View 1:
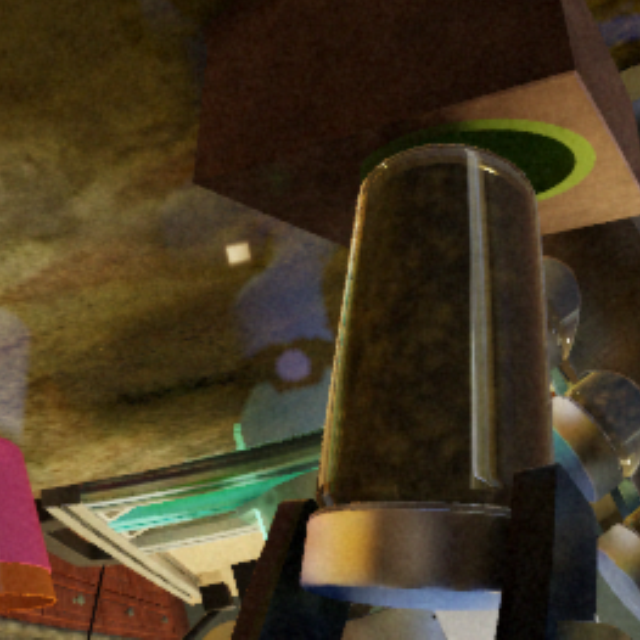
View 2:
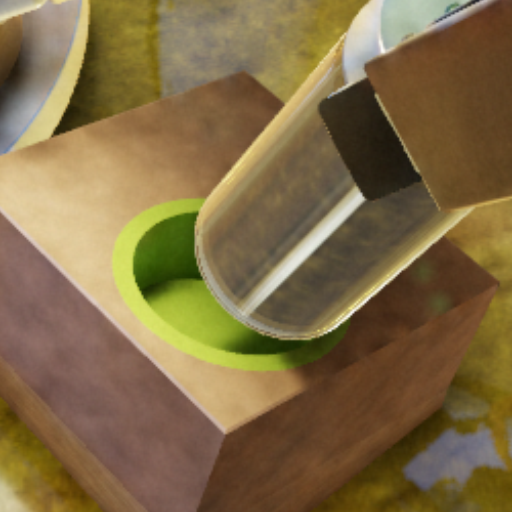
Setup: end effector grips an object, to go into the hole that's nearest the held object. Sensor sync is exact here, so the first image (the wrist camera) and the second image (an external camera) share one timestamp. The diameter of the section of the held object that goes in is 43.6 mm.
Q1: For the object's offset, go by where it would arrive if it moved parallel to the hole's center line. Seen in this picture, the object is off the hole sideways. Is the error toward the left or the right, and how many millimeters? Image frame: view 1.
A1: Toward the left, 8 mm
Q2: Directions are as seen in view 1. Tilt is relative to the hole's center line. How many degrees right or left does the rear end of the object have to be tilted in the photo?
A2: 3° right.
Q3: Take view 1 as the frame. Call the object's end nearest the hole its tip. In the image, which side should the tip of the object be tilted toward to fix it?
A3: Left
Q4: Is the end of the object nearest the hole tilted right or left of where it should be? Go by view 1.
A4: right
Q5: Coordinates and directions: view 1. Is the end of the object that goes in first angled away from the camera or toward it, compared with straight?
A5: away
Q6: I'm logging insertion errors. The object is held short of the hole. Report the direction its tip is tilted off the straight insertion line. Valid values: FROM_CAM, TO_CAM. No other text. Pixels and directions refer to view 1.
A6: FROM_CAM
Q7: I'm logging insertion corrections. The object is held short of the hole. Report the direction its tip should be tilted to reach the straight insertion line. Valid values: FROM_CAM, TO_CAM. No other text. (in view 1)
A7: TO_CAM
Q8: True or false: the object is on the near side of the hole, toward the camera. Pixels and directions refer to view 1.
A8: True
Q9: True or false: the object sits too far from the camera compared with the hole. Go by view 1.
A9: False
